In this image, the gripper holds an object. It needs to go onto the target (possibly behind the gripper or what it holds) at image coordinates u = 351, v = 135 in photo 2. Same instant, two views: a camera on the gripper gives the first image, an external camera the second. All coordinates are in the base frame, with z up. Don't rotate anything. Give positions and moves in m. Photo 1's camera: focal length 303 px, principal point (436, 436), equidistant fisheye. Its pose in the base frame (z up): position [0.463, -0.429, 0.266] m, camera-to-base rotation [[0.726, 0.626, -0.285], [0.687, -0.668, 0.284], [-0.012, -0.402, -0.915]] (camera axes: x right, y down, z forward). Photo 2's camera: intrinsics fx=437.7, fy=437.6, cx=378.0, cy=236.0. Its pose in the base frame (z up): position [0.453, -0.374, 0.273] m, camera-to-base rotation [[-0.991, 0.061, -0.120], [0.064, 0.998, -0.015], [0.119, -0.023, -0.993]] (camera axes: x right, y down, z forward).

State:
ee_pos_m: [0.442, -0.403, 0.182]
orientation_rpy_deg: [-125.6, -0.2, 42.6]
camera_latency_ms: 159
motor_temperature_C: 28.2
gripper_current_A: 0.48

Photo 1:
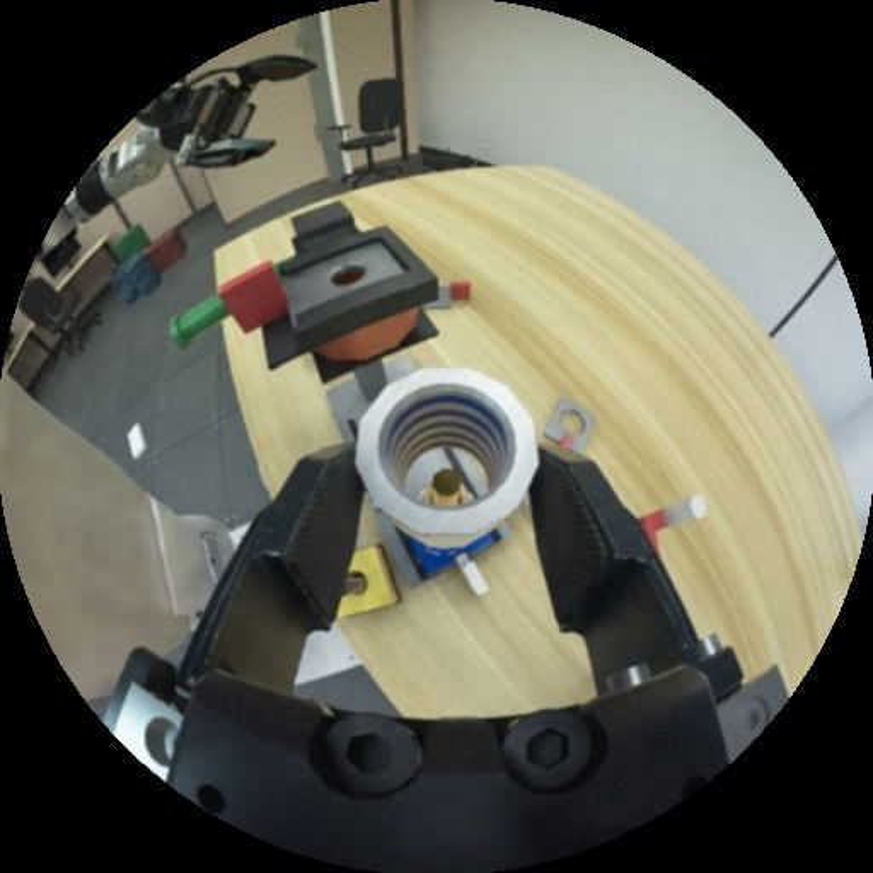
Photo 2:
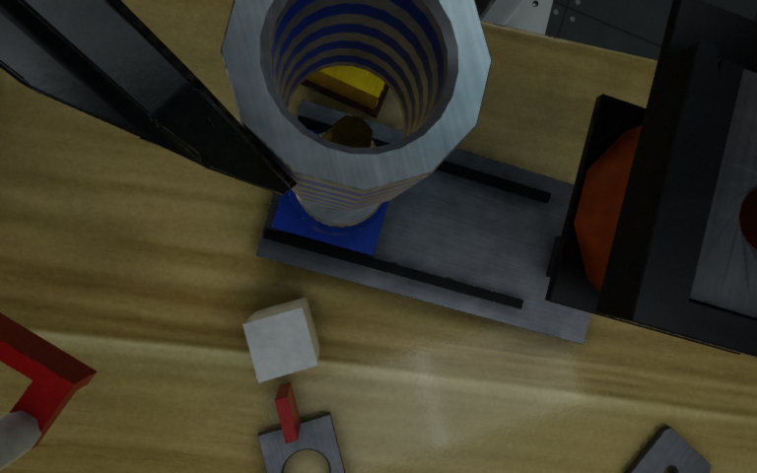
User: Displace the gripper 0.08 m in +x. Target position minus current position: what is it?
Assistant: [0.080, 0.000, 0.000]
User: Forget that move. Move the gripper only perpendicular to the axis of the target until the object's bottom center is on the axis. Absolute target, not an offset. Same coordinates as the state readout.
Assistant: [0.440, -0.401, 0.182]
